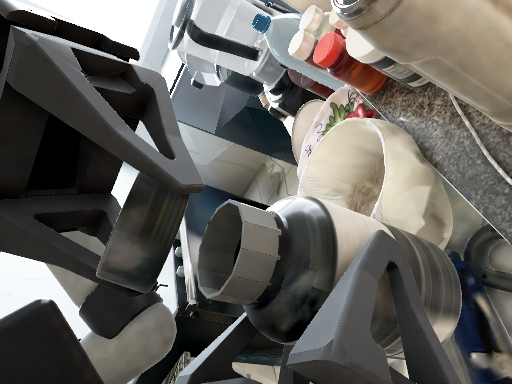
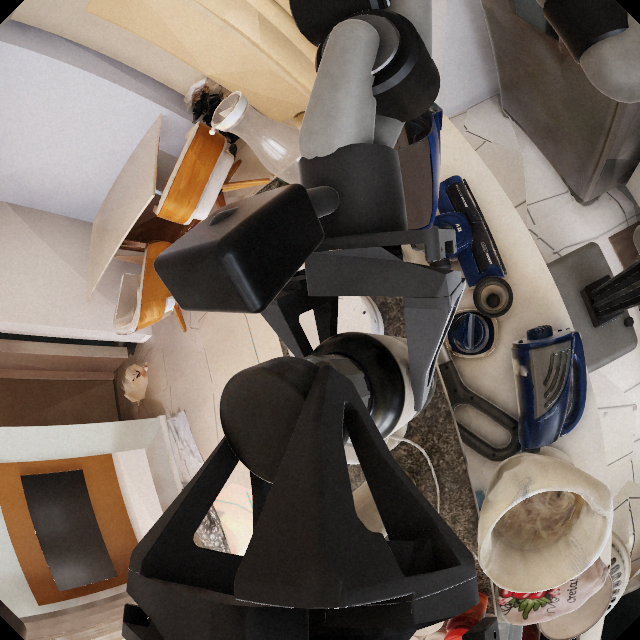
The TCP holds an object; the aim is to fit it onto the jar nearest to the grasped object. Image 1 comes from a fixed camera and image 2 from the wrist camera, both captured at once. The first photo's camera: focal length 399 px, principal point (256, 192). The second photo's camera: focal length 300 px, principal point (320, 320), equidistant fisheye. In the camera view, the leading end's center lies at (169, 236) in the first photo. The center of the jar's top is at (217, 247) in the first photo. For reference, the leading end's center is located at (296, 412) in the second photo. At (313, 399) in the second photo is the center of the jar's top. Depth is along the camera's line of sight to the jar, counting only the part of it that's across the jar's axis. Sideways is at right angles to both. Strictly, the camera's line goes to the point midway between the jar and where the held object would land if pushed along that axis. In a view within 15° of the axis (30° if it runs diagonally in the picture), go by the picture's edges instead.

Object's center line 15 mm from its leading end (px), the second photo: (275, 426)
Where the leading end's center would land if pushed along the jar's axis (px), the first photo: (212, 247)
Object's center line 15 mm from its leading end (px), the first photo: (133, 223)
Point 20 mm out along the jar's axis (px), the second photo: (285, 405)
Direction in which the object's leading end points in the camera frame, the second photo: [0.44, -0.10, 0.89]
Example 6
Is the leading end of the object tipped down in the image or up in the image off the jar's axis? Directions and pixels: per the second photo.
Up
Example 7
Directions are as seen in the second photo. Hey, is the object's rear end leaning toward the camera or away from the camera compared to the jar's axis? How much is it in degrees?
3° toward
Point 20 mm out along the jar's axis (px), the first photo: (171, 236)
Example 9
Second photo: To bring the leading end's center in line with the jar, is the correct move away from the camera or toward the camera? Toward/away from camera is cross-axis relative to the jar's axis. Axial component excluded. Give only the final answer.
Away
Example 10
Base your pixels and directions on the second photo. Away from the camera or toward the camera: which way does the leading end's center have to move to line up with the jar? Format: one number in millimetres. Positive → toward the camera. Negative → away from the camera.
-4
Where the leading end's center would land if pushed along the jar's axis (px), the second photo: (322, 405)
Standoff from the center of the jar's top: 19 mm
